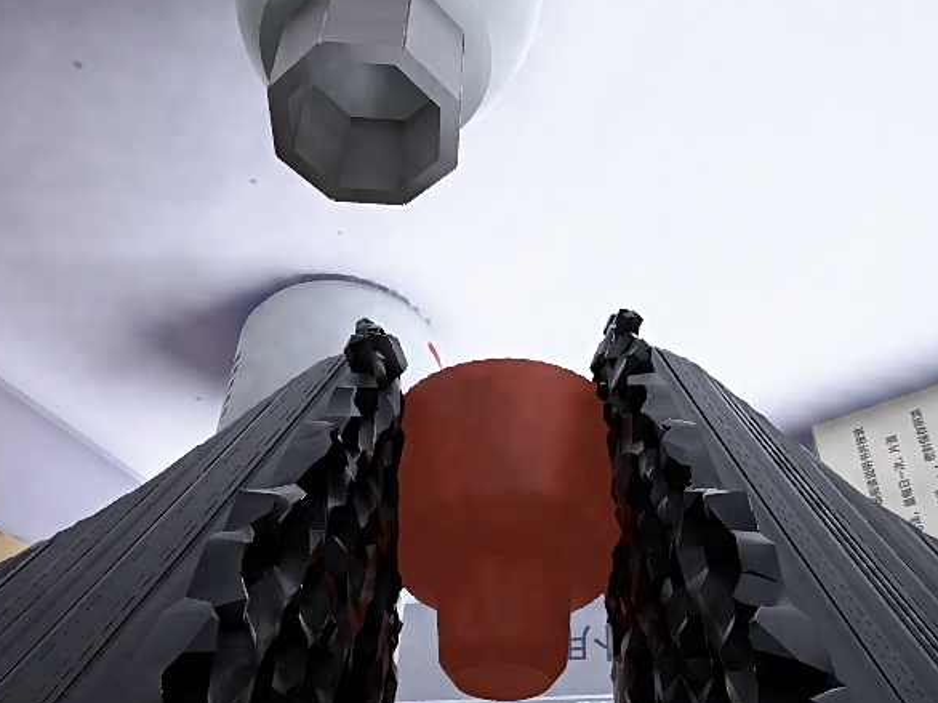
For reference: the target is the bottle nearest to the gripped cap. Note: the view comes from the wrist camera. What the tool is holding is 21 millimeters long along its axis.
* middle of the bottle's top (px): [364, 129]
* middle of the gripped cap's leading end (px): [506, 433]
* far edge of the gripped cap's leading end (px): [494, 497]
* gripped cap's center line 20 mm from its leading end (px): [502, 668]
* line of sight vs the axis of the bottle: 36 deg
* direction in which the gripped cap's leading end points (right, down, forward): [0.02, -0.79, 0.61]
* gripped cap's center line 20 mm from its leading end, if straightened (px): [501, 666]
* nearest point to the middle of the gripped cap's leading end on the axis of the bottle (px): [345, 235]
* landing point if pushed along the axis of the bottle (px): [508, 331]
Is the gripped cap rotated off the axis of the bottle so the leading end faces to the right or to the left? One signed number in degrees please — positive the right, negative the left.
0
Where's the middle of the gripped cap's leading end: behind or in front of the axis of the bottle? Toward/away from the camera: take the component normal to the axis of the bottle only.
behind
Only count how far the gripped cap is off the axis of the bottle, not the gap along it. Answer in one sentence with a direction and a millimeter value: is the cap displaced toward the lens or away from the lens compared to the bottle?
It is displaced 19.4 mm away from the lens.
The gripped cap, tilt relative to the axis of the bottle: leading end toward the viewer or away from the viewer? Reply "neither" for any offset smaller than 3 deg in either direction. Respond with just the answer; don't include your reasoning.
neither
